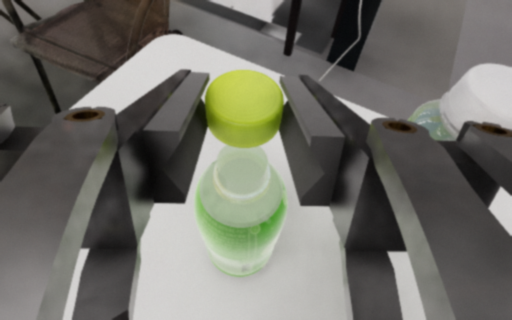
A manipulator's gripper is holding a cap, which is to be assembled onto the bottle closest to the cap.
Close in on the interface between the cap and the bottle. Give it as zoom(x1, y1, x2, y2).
zoom(150, 50, 290, 190)
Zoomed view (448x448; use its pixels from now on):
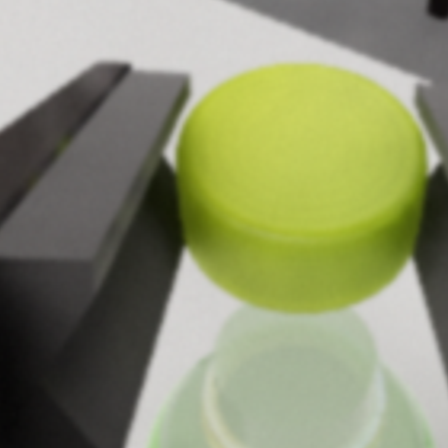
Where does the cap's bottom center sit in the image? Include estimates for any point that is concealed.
(301, 216)
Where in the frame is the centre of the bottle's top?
(295, 355)
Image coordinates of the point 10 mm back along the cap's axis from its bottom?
(302, 161)
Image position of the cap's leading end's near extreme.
(298, 314)
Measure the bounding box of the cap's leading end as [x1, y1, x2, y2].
[181, 131, 419, 313]
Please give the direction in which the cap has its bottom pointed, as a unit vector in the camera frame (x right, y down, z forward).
[-0.06, 0.52, 0.85]
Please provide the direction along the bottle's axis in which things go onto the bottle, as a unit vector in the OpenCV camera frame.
[-0.06, 0.52, 0.85]
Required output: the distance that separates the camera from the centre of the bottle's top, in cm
13.9 cm
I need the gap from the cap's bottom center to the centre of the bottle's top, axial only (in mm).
30.0 mm
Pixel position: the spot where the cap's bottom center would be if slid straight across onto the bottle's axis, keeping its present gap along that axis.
(299, 233)
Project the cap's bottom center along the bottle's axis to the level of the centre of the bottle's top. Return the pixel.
(297, 340)
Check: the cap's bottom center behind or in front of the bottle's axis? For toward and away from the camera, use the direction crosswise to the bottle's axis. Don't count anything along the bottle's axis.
Behind
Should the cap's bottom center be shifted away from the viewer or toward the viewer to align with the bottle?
Toward
